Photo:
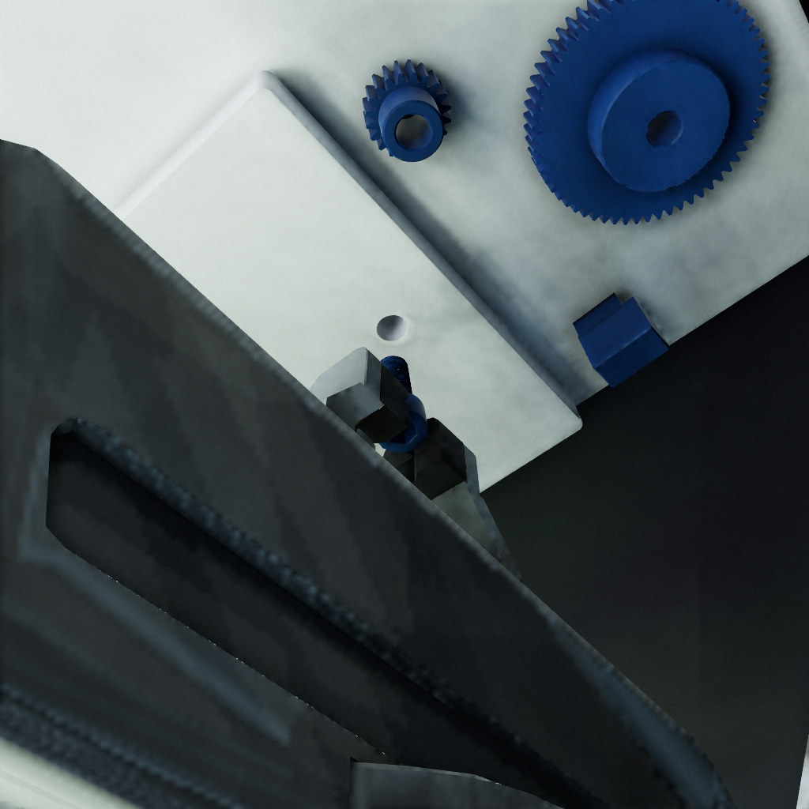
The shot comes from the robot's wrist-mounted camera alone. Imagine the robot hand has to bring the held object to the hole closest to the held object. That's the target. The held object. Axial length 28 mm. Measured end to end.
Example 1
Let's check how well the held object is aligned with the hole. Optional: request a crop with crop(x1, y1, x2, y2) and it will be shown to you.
crop(320, 240, 500, 420)
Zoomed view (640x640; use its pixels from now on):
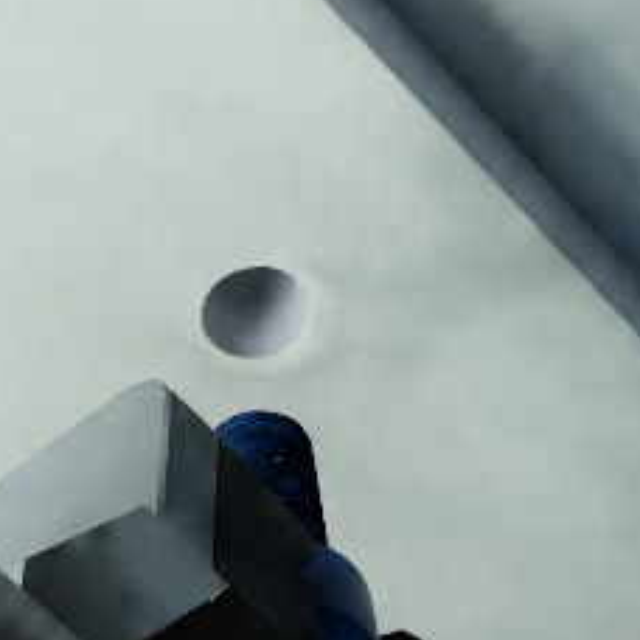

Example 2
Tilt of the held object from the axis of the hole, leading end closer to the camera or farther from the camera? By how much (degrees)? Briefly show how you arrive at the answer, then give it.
Leading end at (257, 452)
10 mm back along its center line: (267, 528)
If it were straight, that would be at (271, 537)
The difference has a component of 8.9 px closer to the camera
At about 11.12 px/mm, that's 8.9 / 11.12 = 0.8 mm
Its tail end leans asin(0.8 / 10) = 5° that way, so its leading end points farther from the camera
Answer: Farther, 5 degrees

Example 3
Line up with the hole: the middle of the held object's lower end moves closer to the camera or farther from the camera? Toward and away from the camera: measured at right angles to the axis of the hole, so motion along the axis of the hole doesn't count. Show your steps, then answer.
Leading end at (257, 452), hole at (256, 314)
Gap along the axis ≈ 30.0 mm
Pushed straight in, it lands at (220, 232)
Its miss has a component of 86.5 px closer to the camera
Scale that way ≈ 10.23 px/mm
Offset = 86.5 / 10.23 = 8.5 mm
Answer: Farther

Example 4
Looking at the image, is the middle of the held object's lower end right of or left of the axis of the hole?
Left
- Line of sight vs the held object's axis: 32 degrees
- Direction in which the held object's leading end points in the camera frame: [-0.08, -0.57, 0.82]
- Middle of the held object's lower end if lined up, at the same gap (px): (297, 537)
